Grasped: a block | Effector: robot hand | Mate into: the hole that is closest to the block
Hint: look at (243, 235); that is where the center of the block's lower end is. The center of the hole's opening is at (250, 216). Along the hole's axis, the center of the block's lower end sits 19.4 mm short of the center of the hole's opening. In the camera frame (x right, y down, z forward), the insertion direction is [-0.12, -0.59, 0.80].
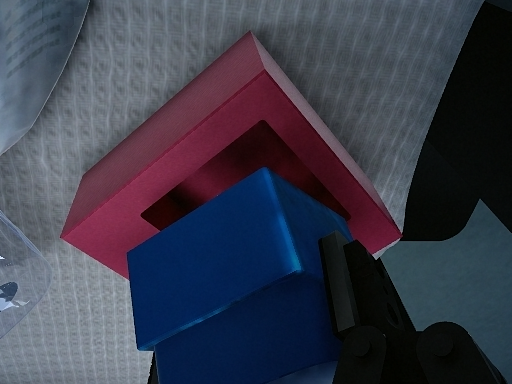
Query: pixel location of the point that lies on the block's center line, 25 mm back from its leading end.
(259, 294)
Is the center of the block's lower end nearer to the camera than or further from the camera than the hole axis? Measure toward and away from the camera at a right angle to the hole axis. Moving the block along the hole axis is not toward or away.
Nearer
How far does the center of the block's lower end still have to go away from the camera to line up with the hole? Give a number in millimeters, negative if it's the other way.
7.1
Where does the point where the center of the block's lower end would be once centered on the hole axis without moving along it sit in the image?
(255, 246)
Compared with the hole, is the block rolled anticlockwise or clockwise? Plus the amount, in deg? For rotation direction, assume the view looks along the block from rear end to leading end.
1° anticlockwise
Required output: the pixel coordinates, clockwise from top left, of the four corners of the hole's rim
(138, 215), (263, 118), (352, 217), (240, 289)
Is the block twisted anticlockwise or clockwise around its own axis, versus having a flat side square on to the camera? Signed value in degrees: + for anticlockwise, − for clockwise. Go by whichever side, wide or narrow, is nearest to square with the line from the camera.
30
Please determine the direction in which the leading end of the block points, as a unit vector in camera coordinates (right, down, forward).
[-0.25, -0.82, 0.51]
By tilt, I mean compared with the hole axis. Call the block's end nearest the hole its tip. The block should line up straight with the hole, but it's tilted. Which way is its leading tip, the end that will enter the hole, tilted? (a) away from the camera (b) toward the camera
b
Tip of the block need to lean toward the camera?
No
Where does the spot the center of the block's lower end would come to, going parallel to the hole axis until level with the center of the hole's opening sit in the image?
(239, 205)
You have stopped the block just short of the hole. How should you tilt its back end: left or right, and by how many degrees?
Left, 6°
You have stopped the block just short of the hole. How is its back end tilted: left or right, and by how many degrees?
Right, 6°
